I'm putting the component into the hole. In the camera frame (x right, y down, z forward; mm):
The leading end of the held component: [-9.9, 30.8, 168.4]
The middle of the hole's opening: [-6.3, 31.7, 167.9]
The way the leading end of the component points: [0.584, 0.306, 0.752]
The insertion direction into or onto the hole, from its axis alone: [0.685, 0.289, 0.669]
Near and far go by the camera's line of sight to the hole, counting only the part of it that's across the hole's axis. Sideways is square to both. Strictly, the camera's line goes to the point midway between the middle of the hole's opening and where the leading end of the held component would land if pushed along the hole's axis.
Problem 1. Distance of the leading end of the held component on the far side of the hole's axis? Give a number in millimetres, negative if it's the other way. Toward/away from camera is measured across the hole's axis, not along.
+2.9

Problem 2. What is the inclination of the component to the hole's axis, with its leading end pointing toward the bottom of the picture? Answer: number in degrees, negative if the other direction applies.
+1

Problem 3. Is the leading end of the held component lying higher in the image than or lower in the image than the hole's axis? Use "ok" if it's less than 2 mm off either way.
ok

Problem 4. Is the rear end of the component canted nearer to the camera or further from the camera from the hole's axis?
Nearer
